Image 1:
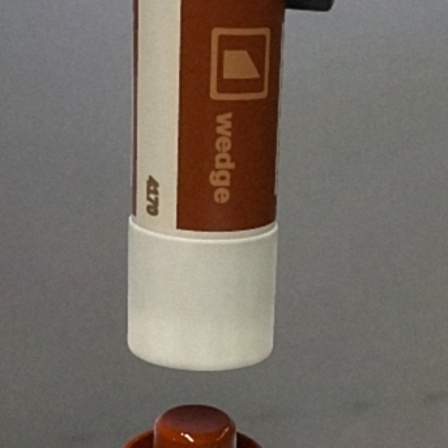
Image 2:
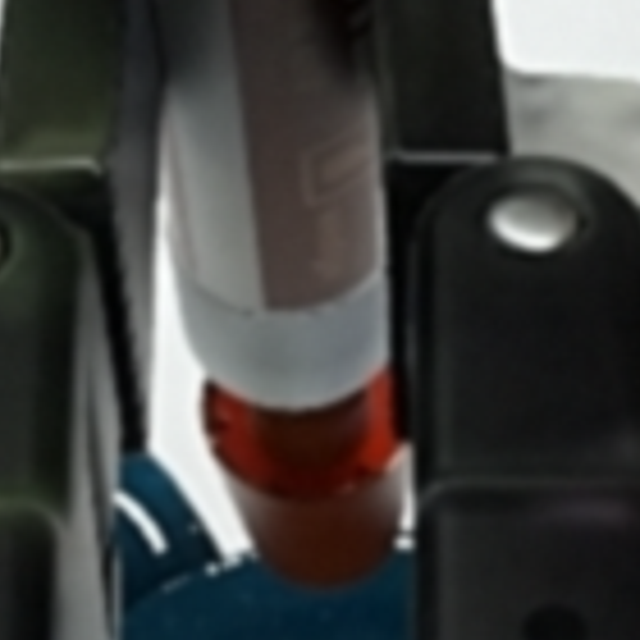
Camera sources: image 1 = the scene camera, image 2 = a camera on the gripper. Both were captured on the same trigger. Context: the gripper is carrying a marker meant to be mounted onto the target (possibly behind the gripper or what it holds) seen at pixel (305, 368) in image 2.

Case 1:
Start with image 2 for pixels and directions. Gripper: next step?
Swing the marker's top 5° to the far side, pivoting on its bottom. Then guide it straight on.

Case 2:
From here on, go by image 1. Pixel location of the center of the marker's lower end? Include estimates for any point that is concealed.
[200, 346]

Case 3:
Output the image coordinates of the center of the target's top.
[195, 418]

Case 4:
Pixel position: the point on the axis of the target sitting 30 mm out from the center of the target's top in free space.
[201, 197]

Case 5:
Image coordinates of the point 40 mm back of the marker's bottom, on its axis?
[209, 25]

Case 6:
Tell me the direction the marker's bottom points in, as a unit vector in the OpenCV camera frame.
[-0.09, 0.93, 0.36]

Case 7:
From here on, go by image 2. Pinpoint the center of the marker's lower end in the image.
[293, 306]

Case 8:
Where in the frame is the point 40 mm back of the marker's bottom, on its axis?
[268, 48]

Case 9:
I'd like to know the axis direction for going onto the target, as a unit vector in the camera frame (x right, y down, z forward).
[0.05, 0.51, 0.86]

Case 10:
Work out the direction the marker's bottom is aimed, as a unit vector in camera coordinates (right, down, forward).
[0.03, 0.44, 0.90]

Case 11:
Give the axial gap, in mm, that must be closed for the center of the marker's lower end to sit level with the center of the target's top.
10.2 mm

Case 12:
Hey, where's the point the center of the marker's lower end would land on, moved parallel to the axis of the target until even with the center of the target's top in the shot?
[301, 369]

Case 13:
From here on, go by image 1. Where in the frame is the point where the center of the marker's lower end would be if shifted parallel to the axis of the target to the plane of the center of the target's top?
[198, 418]
